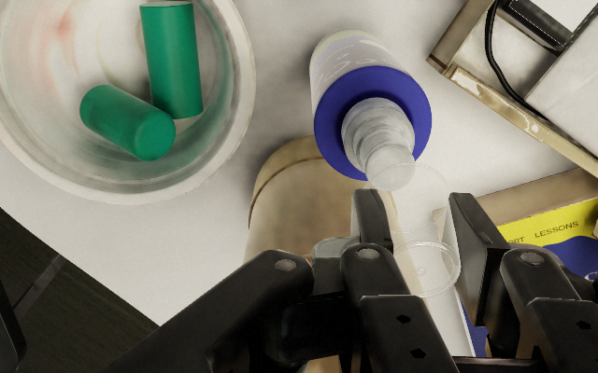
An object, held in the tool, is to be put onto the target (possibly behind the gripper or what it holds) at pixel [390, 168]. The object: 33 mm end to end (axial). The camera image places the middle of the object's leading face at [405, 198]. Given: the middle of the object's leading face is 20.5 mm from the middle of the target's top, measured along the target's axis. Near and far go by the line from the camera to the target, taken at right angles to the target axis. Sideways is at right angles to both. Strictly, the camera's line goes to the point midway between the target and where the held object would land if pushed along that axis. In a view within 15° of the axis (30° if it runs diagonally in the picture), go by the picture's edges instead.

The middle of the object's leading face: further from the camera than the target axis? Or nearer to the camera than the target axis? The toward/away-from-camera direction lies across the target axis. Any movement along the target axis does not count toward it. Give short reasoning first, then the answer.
Leading end at [405, 198], target at [390, 168]
Gap along the axis ≈ 20.5 mm
Pushed straight on, it lands at [395, 175]
Its miss has a component of 7.8 px further from the camera
Scale that way ≈ 2.68 px/mm
Offset = 7.8 / 2.68 = 2.9 mm
Final answer: further

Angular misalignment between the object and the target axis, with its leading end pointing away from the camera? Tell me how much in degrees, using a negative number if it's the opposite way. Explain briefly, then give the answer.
Leading end at [405, 198]
30 mm back along its center line: [419, 264]
If it were straight, that would be at [423, 243]
The difference has a component of 18.9 px further from the camera
At about 3.26 px/mm, that's 18.9 / 3.26 = 5.8 mm
Its rear end leans asin(5.8 / 30) = 11° that way, so its leading end points nearer to the camera
Final answer: -11

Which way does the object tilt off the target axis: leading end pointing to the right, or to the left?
right
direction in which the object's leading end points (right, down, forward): [0.02, -0.57, 0.82]
